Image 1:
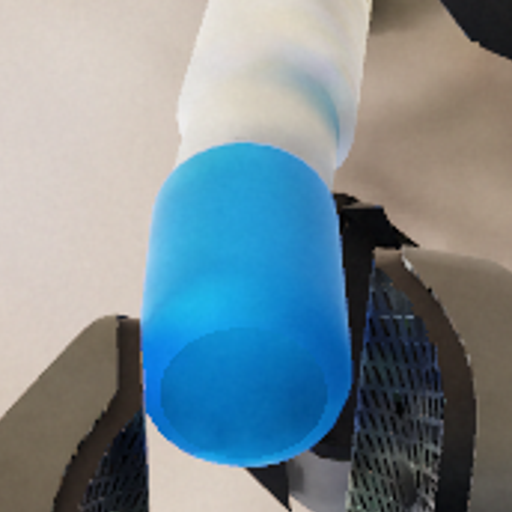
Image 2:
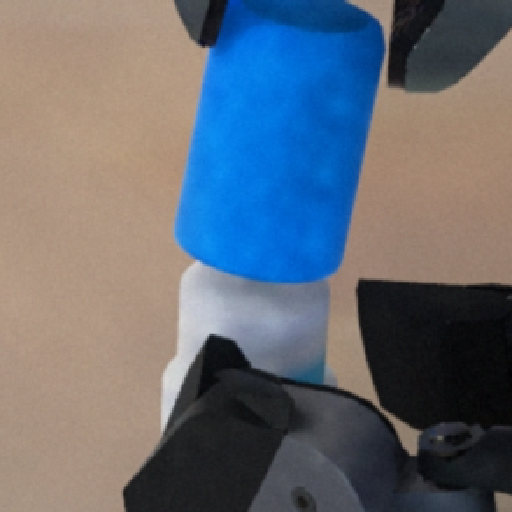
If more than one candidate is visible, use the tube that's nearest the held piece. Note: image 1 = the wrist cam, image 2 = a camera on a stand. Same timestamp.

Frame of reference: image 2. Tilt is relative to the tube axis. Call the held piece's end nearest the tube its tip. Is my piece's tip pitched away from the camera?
No.

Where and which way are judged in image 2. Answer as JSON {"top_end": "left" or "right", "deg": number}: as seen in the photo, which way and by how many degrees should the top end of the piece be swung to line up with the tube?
{"top_end": "left", "deg": 8}
